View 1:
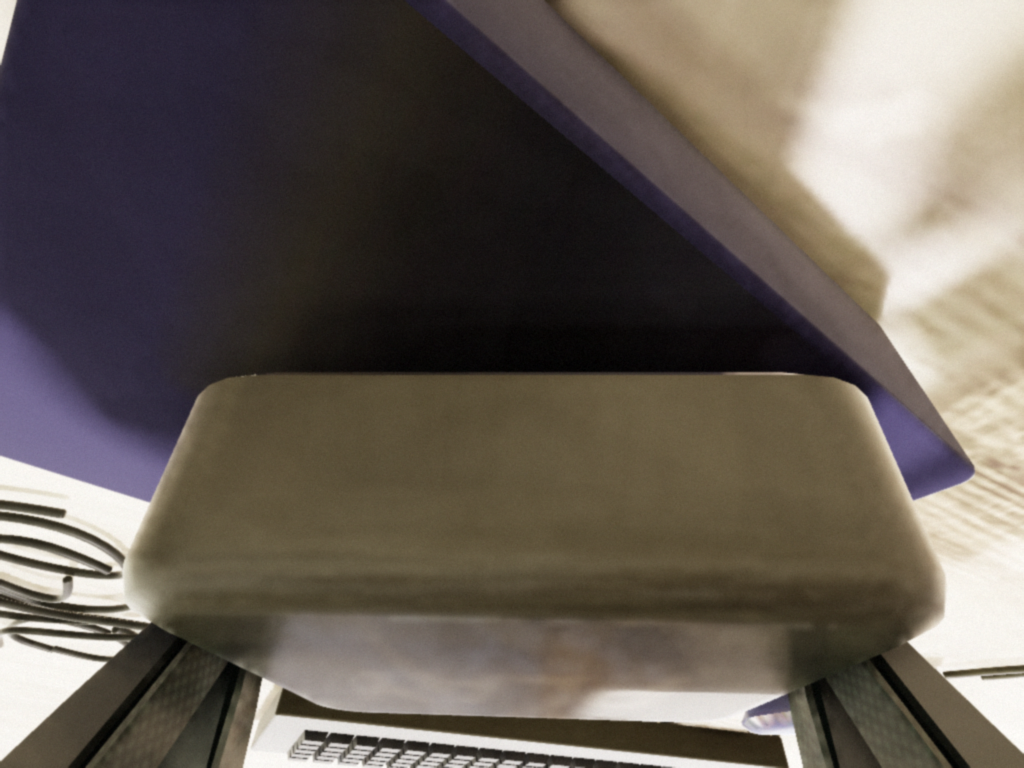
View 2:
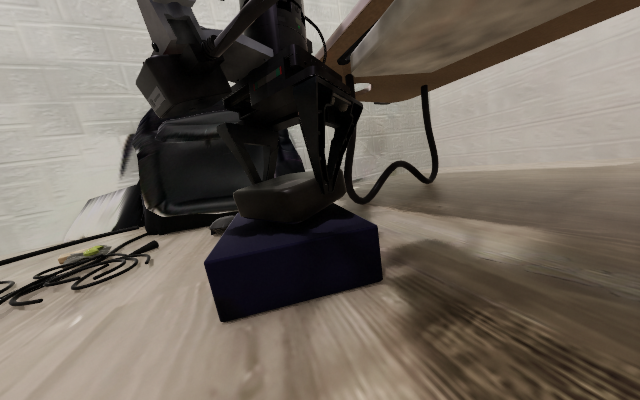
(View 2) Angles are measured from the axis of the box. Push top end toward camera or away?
away
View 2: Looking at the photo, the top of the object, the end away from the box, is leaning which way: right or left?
left
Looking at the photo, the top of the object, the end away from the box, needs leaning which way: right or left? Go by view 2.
right
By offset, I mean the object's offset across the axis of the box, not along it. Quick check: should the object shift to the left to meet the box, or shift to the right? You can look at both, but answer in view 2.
It should shift to the left.
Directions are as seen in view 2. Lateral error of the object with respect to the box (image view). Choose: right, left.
Right
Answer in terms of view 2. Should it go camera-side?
No.
